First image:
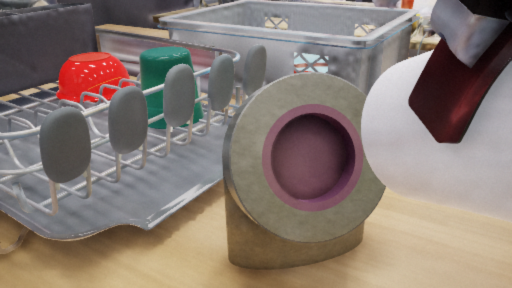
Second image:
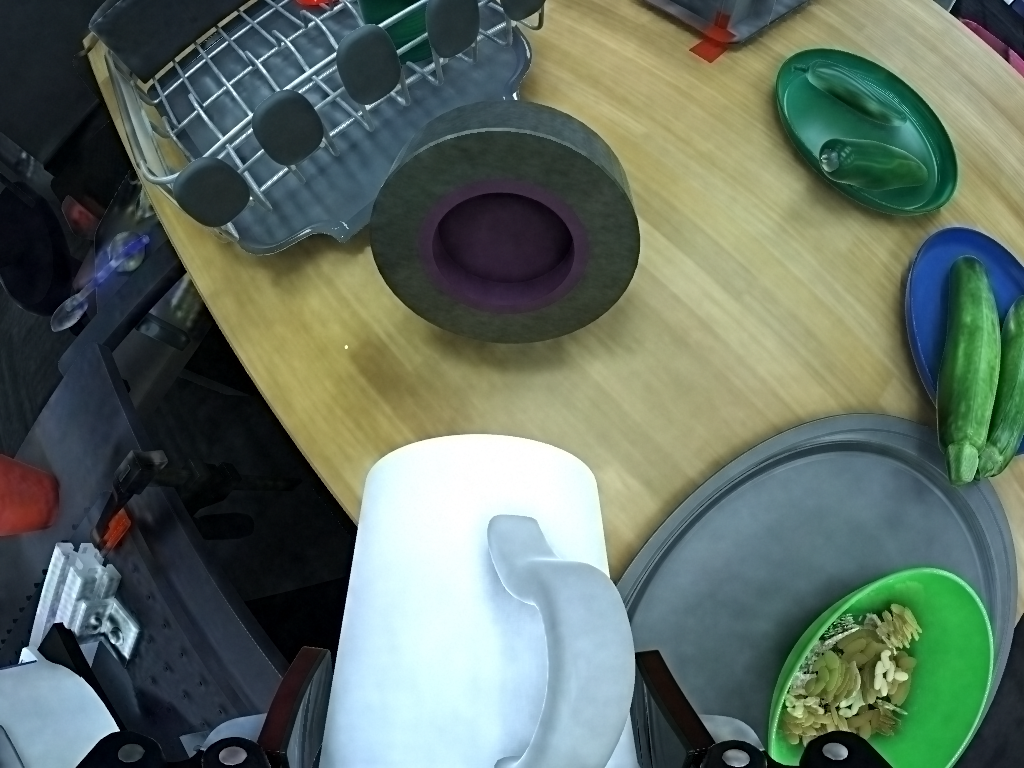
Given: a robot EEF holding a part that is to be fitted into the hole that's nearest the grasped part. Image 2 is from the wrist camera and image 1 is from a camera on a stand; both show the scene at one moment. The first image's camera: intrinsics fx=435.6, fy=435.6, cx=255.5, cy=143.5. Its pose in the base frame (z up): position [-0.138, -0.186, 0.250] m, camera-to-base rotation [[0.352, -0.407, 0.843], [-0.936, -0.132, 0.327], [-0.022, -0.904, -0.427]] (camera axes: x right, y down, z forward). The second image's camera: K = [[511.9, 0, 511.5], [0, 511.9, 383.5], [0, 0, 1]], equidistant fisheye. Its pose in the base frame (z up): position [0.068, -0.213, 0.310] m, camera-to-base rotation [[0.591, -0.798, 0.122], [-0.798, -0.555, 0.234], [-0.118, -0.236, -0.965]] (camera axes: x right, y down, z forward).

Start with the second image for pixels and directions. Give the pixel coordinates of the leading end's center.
(480, 495)
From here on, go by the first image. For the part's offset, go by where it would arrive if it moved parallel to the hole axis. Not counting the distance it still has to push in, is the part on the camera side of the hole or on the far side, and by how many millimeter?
On the far side, 3 mm.
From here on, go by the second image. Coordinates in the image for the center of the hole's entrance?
(502, 253)
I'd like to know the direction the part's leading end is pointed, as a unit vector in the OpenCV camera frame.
[-0.02, -0.78, 0.62]
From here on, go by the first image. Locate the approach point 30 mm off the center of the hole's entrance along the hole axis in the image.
(330, 159)
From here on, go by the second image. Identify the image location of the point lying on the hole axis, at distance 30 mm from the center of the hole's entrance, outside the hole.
(497, 297)
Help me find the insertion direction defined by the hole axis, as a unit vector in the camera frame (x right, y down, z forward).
[0.06, -0.79, 0.61]
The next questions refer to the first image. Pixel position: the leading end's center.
(422, 129)
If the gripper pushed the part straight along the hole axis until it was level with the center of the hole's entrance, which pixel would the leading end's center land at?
(318, 134)
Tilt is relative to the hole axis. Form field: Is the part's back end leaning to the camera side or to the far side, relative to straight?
The back end leans 5° to the far side.
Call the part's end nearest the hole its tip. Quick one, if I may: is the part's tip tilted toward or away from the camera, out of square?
Toward
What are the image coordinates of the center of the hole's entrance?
(314, 157)
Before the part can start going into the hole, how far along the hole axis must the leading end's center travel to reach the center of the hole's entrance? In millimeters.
127 mm
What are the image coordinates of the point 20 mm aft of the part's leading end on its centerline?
(455, 126)
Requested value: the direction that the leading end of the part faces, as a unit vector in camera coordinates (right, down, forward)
[-0.31, 0.02, 0.95]
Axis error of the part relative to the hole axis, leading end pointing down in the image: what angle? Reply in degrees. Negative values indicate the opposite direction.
1
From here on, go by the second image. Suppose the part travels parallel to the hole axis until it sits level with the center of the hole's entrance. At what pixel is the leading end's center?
(510, 223)
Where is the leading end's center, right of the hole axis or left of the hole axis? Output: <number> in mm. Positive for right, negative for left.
2
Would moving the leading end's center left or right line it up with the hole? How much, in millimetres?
2 mm left
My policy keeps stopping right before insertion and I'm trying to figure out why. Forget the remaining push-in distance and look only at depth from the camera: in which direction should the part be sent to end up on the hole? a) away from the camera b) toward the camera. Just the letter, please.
a
